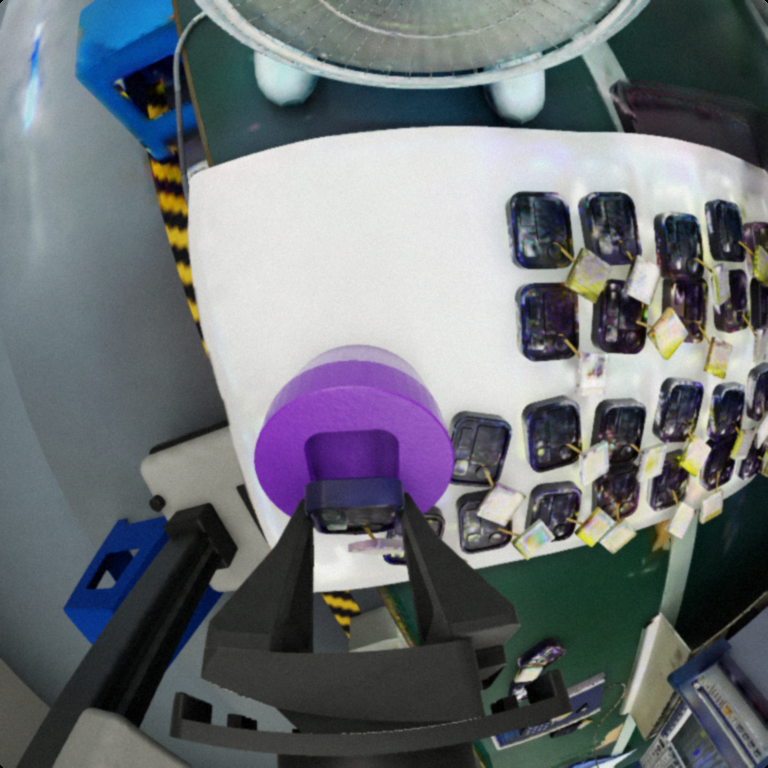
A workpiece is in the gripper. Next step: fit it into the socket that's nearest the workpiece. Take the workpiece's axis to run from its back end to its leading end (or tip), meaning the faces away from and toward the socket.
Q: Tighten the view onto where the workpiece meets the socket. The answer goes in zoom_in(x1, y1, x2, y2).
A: zoom_in(270, 370, 460, 560)
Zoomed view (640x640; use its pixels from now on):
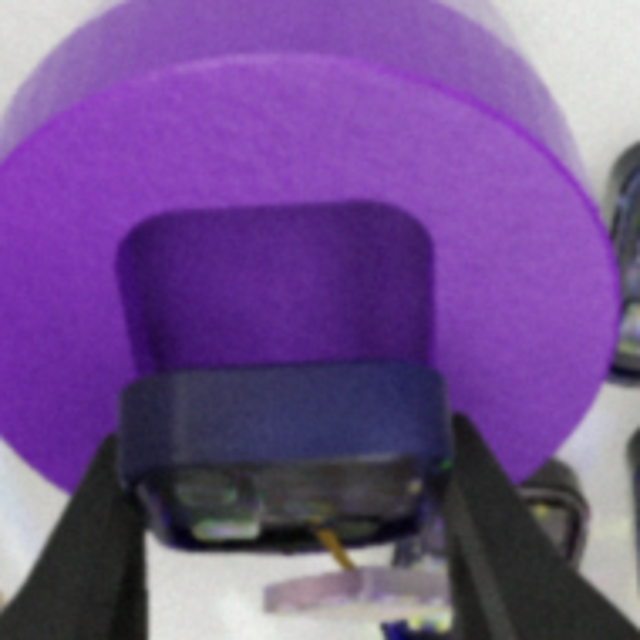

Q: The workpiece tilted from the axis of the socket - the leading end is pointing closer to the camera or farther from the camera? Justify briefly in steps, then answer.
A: If it were straight, the workpiece would be seen about 47° from end-on
It's seen about 73° from end-on
Its back end leans 73 - 47 = 26° farther from the camera, so its leading end points closer to the camera
=> Closer

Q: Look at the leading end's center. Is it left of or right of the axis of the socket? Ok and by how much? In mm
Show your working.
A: Leading end at [286, 422], socket at [283, 352]
Gap along the axis ≈ 13.5 mm
Pushed straight in, it lands at [286, 353]
Its miss has a component of 2.6 px right
Scale that way ≈ 7.14 px/mm
Offset = 2.6 / 7.14 = 0.4 mm
=> Right, 0.4 mm

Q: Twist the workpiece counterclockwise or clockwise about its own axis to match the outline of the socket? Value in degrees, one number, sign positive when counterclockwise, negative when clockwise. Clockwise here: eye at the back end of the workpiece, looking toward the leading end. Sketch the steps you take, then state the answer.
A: Across its leading end, its midline runs from [136, 428] to [437, 413]
Matched to the socket, that would run from [136, 429] to [437, 411]
So it's rolled about 2° clockwise
=> 2

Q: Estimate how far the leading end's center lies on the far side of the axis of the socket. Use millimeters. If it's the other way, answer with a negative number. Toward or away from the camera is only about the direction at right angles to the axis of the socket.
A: 0.2

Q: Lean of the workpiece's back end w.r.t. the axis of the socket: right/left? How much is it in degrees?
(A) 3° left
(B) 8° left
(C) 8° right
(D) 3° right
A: D

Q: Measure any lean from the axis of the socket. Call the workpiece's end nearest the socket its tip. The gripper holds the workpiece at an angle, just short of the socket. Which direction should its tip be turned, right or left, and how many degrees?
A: Right, 3 degrees

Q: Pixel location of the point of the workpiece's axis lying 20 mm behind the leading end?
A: [294, 569]

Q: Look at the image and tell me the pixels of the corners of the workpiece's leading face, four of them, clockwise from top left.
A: [105, 365], [452, 348], [425, 461], [160, 475]

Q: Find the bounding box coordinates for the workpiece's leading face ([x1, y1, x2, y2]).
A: [105, 348, 452, 475]

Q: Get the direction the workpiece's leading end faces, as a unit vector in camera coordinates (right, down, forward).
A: [-0.08, -0.82, 0.56]

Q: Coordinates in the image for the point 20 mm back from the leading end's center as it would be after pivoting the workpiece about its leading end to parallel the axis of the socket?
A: [287, 540]

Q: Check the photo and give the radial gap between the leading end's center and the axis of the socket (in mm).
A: 0.4 mm

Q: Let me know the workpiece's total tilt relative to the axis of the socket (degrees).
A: 26°
